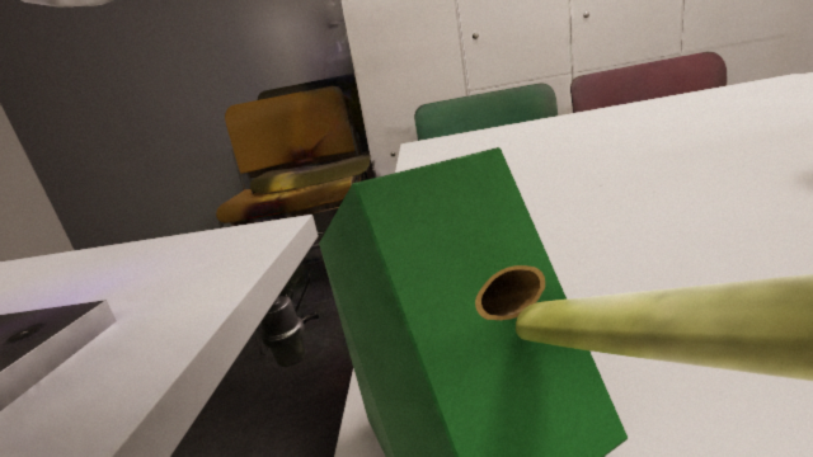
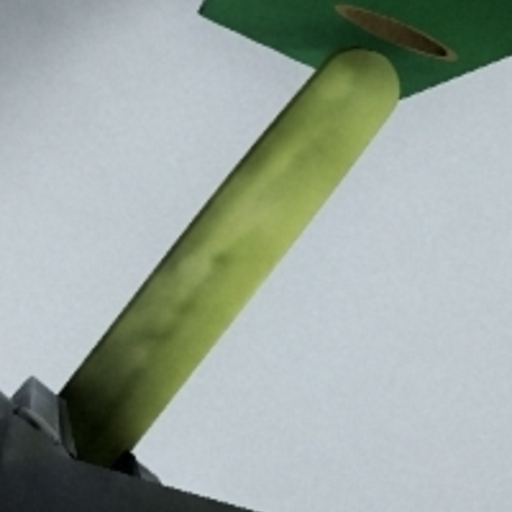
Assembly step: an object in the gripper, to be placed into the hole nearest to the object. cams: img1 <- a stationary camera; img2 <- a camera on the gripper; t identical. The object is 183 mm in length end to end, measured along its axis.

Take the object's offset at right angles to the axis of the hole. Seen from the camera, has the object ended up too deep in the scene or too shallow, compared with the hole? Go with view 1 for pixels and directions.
Too deep

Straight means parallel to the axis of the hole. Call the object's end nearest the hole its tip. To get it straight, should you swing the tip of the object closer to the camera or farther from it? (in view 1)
closer

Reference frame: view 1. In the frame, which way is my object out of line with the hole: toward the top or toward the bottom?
bottom

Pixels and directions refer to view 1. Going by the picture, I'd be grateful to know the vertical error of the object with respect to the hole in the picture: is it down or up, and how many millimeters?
Down, 6.4 mm

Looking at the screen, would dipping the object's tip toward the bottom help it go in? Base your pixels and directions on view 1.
Yes
